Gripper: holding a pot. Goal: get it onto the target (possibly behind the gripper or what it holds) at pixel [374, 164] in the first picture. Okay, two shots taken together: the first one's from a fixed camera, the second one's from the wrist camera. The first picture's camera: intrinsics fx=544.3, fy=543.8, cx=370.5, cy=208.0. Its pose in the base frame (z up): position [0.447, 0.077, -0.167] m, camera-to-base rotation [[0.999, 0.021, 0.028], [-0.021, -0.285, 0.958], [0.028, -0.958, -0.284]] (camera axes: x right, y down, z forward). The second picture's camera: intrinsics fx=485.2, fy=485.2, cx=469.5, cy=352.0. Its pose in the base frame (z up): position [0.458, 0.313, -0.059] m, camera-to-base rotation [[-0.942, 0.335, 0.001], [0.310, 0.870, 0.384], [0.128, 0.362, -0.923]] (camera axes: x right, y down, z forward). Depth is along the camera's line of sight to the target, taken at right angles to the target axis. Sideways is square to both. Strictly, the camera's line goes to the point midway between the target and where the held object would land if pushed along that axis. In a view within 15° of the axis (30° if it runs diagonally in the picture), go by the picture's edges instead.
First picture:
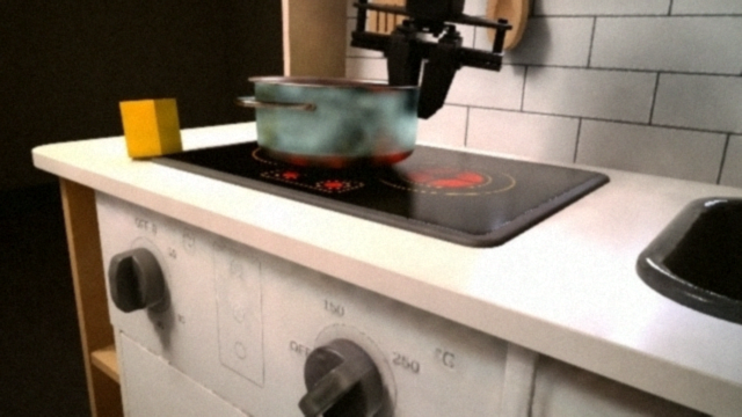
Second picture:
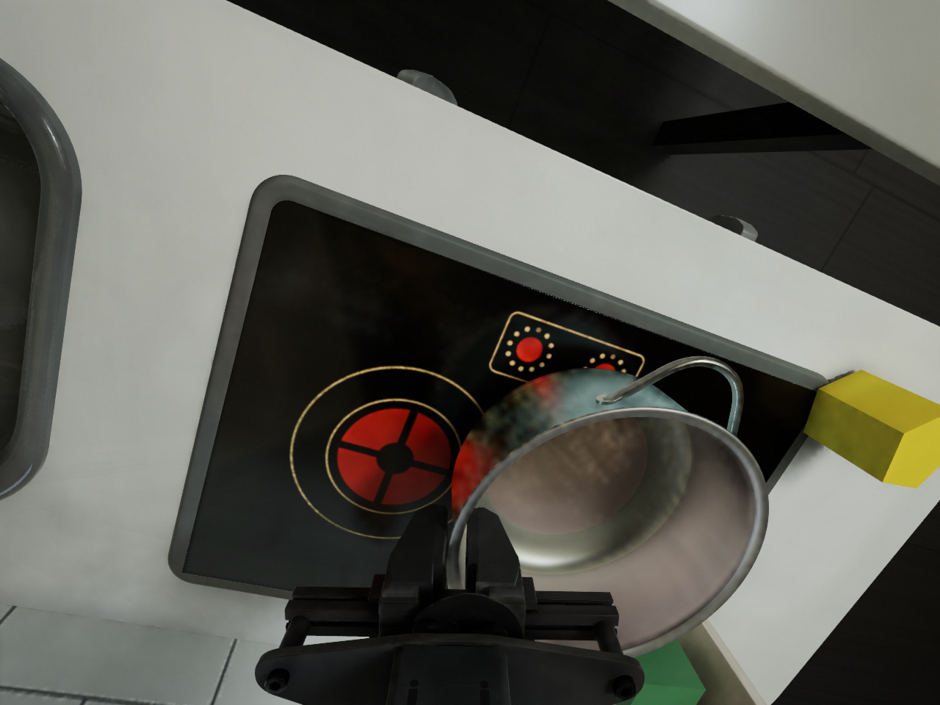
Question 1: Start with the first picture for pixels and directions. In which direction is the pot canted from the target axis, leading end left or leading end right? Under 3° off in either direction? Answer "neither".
neither

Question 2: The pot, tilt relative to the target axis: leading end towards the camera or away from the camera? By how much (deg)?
1° towards

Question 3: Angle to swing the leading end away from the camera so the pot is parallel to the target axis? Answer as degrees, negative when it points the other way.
1

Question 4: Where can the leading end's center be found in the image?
(336, 156)

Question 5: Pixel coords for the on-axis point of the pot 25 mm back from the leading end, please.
(337, 121)

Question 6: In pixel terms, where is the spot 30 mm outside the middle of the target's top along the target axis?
(375, 123)

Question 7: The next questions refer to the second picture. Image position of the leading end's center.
(567, 468)

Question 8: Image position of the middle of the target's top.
(511, 482)

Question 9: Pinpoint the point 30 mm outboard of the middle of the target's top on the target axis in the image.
(525, 525)

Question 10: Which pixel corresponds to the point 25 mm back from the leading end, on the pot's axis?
(585, 504)

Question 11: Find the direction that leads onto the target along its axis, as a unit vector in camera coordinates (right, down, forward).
[-0.13, -0.36, 0.92]

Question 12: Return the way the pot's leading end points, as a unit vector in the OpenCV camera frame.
[-0.12, -0.38, 0.92]

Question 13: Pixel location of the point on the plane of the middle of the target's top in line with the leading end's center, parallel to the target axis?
(564, 461)

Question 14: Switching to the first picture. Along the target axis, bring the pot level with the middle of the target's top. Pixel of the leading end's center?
(336, 163)
